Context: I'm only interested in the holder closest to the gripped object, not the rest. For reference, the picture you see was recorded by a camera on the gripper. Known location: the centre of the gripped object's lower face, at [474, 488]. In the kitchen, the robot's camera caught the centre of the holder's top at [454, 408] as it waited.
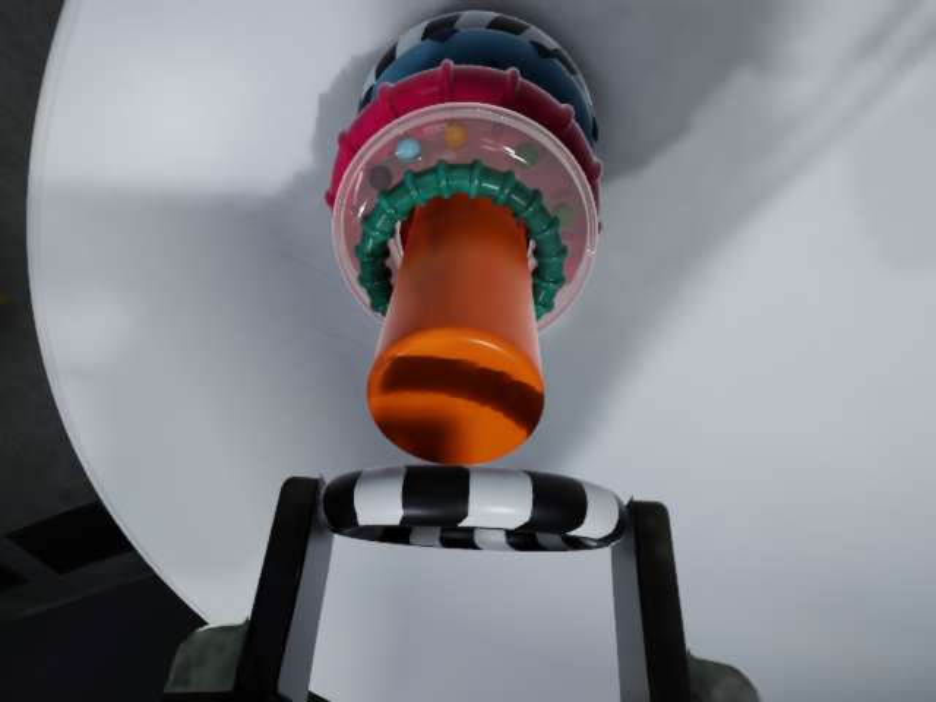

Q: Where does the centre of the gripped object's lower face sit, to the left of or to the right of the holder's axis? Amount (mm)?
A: 5.1 mm right

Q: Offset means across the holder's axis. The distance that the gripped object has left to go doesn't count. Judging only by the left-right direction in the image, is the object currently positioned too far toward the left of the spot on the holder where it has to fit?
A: No

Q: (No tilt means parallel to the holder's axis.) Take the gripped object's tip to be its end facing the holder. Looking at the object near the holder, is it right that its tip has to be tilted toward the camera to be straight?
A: No

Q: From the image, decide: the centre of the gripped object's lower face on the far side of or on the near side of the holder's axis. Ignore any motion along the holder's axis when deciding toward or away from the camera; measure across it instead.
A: far side
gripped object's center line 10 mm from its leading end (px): [471, 539]
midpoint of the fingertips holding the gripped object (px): [472, 483]
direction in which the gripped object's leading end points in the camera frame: [0.06, -0.93, 0.35]
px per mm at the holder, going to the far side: 3.4
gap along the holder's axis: 20.4 mm
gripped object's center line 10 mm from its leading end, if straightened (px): [473, 528]
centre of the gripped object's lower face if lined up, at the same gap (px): [449, 475]
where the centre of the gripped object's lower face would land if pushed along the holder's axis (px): [476, 420]
